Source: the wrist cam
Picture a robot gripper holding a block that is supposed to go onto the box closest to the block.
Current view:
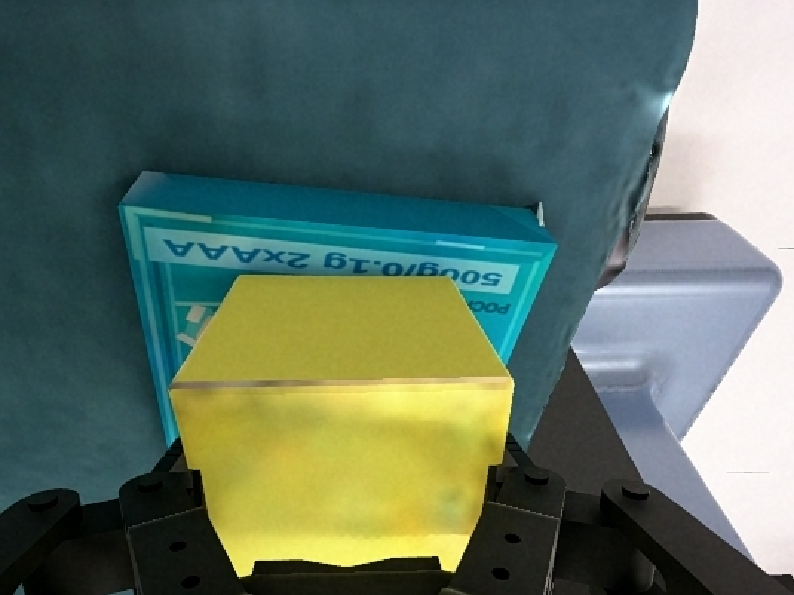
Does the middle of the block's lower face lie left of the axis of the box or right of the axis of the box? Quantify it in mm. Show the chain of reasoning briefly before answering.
Leading end at (345, 366), box at (327, 403)
Gap along the axis ≈ 10.7 mm
Pushed straight on, it lands at (345, 347)
Its miss has a component of 17.2 px right
Scale that way ≈ 2.53 px/mm
Offset = 17.2 / 2.53 = 6.8 mm
Answer: right, 6.8 mm
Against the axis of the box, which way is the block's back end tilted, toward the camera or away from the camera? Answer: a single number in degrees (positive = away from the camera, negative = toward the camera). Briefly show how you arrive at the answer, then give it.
Leading end at (345, 366)
50 mm back along its center line: (346, 453)
If it were straight, that would be at (348, 484)
The difference has a component of 27.0 px toward the camera
At about 2.13 px/mm, that's 27.0 / 2.13 = 12.7 mm
Its back end leans asin(12.7 / 50) = 15° that way, so its leading end points away from the camera
Answer: -15
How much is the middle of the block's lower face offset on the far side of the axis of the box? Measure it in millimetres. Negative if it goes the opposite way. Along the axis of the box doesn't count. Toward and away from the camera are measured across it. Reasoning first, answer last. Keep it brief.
Leading end at (345, 366), box at (327, 403)
Gap along the axis ≈ 10.7 mm
Pushed straight on, it lands at (345, 347)
Its miss has a component of 55.7 px toward the camera
Scale that way ≈ 1.82 px/mm
Offset = 55.7 / 1.82 = 30.6 mm
Answer: -30.6
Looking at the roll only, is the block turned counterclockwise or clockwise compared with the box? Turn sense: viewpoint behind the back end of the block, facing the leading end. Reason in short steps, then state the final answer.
Across its leading end, its midline runs from (247, 367) to (442, 365)
Matched to the box, that would run from (246, 358) to (441, 374)
So it's rolled about 6° counterclockwise
Answer: counterclockwise
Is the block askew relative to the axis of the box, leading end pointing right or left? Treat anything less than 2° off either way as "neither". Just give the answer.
neither
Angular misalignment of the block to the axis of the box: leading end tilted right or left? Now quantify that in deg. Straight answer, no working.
right, 1°
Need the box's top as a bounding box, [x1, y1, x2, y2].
[115, 200, 558, 513]
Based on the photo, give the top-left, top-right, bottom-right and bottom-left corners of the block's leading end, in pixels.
(236, 274), (450, 273), (435, 443), (255, 445)
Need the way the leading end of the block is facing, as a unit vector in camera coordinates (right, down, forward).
[-0.04, -0.46, 0.89]
